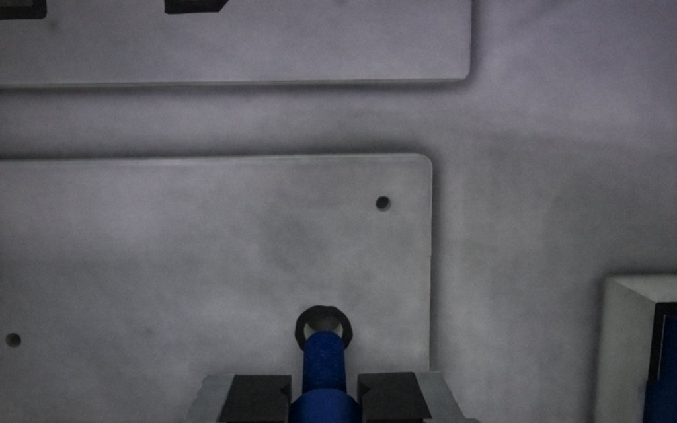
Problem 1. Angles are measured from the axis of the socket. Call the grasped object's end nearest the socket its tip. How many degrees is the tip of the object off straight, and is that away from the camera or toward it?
11°, toward the camera
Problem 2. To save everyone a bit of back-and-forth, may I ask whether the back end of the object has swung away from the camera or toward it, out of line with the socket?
Away
